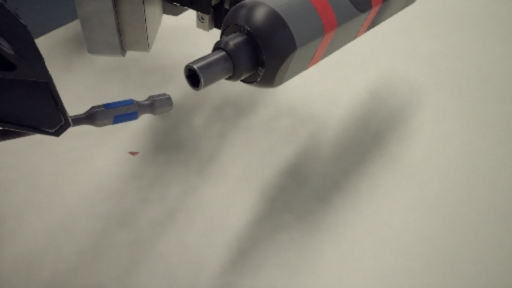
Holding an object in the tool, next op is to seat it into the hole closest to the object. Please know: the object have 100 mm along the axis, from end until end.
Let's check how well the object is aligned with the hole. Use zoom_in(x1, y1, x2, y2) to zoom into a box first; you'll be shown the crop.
zoom_in(110, 30, 250, 170)
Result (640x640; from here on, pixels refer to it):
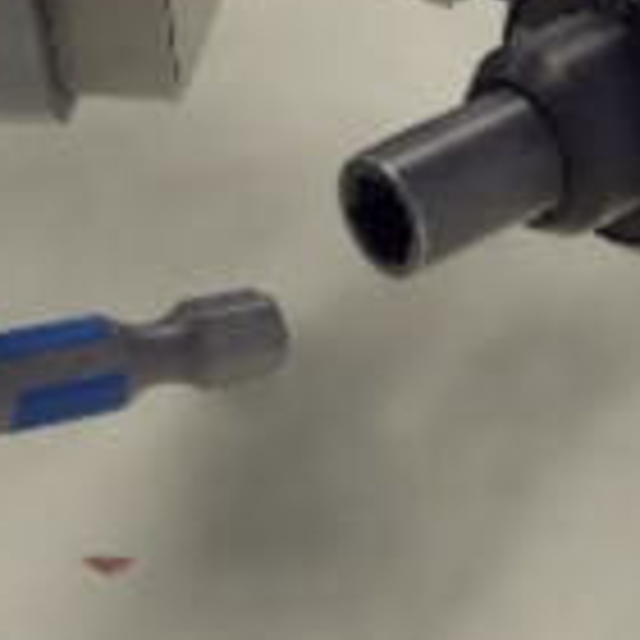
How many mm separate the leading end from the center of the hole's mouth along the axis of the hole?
7.6 mm
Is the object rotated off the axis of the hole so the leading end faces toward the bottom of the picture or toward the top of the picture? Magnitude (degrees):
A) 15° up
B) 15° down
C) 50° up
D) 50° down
B
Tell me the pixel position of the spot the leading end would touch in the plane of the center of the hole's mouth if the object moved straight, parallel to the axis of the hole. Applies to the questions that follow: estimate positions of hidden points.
[351, 291]
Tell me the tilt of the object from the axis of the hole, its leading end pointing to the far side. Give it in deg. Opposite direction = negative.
-8
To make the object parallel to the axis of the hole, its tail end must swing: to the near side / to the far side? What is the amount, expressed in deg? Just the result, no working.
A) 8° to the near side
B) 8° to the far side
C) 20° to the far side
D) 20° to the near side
A
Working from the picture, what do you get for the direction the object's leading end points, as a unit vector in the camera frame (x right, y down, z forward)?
[0.83, -0.25, 0.50]
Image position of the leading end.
[276, 330]
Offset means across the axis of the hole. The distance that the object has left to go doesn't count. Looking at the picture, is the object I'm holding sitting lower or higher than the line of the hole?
lower
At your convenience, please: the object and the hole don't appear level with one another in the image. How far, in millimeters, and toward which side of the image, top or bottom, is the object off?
Toward the bottom, 3.9 mm
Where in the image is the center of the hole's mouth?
[379, 220]
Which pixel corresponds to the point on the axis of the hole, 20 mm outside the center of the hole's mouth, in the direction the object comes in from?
[158, 327]
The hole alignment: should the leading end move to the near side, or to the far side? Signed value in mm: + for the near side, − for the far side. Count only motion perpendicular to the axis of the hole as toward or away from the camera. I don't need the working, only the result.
+8.7
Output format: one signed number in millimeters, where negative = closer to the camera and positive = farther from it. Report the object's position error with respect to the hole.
8.7
